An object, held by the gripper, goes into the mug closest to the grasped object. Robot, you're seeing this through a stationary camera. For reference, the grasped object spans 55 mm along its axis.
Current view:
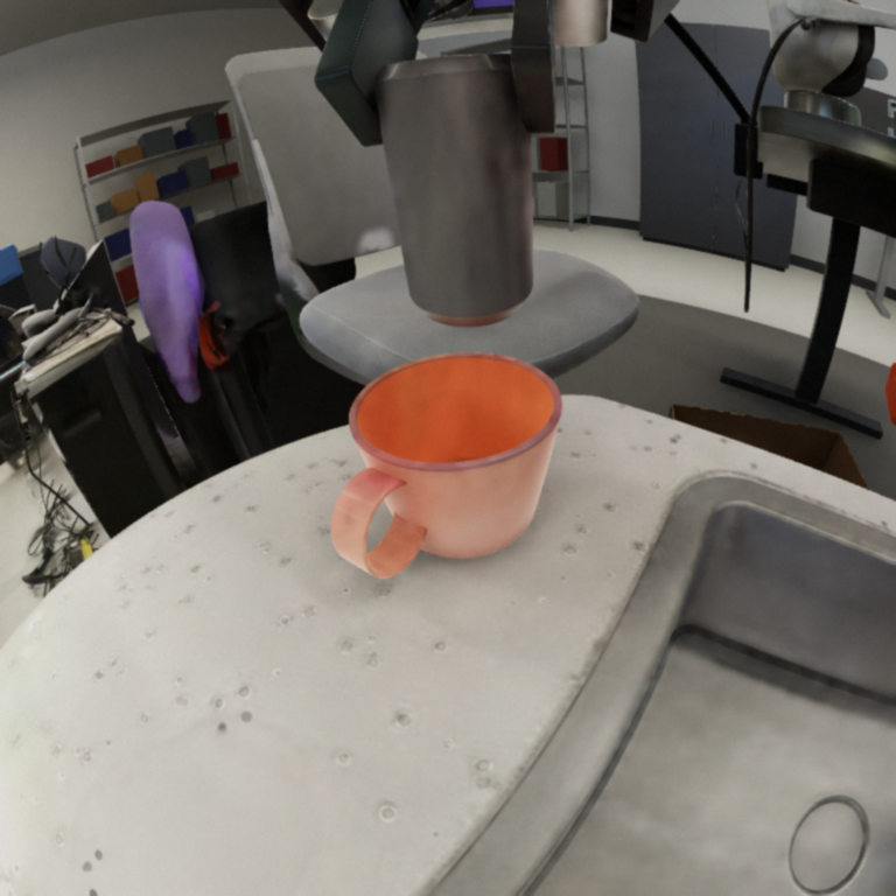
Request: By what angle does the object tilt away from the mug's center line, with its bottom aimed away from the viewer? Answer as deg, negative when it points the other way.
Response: 12

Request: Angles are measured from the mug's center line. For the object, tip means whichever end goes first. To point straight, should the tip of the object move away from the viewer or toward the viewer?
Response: toward

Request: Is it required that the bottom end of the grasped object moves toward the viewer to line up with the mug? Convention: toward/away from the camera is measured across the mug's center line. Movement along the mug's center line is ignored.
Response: No

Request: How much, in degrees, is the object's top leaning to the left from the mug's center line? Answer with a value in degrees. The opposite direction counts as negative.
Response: 0

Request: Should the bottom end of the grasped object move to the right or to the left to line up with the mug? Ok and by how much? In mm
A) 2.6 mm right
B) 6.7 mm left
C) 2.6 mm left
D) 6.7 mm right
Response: B

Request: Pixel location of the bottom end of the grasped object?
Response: (472, 299)

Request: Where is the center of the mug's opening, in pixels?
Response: (453, 398)

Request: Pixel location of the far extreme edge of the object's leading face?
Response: (468, 276)

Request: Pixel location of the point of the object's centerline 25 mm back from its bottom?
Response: (463, 198)

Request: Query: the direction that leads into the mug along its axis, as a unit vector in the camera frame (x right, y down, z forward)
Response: [0.10, 0.79, 0.61]

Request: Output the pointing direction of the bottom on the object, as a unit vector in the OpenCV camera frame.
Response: [0.10, 0.65, 0.75]

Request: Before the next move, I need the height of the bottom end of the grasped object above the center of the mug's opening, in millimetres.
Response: 27.3 mm

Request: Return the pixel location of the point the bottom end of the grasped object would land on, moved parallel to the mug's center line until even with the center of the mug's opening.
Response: (479, 398)
